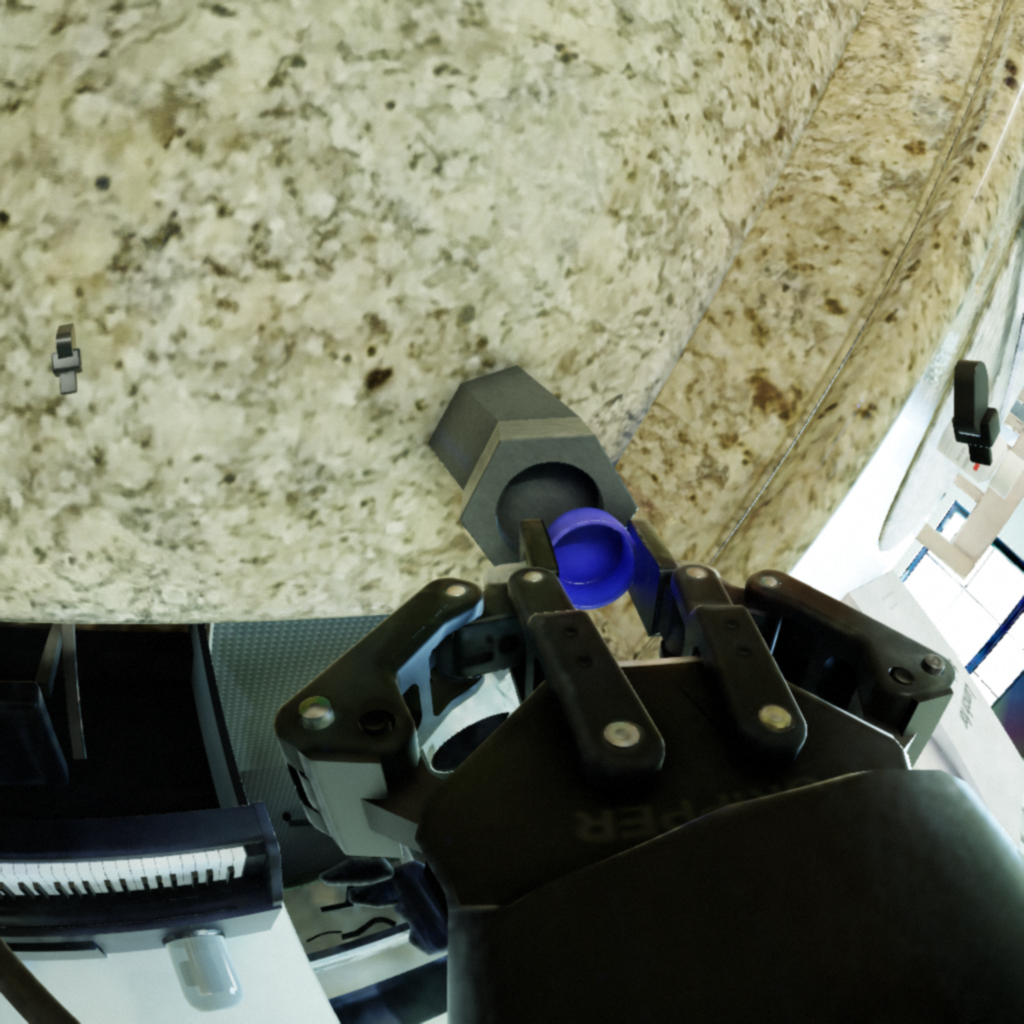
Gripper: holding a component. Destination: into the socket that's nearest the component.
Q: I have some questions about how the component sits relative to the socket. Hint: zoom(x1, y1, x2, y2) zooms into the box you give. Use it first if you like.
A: zoom(450, 410, 760, 720)
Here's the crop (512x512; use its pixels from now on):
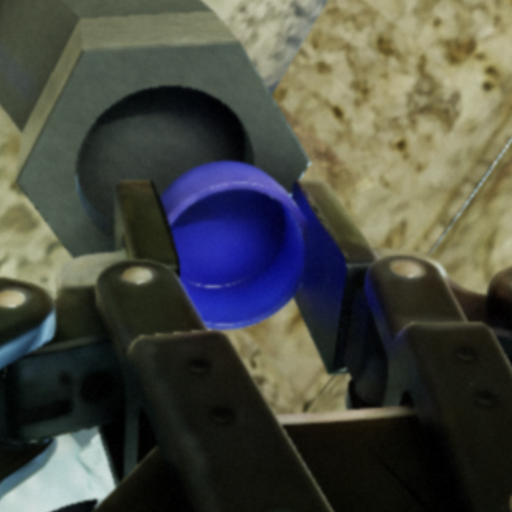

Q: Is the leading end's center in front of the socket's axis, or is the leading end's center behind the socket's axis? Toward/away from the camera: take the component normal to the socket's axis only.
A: Behind

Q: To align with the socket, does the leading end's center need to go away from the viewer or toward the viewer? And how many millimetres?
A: 12.7 mm toward
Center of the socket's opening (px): (165, 172)
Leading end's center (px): (218, 226)
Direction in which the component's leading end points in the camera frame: [-0.05, -0.31, 0.95]
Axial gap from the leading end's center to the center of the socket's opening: 4.3 mm
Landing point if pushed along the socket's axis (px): (215, 217)
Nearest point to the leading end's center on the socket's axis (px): (168, 180)
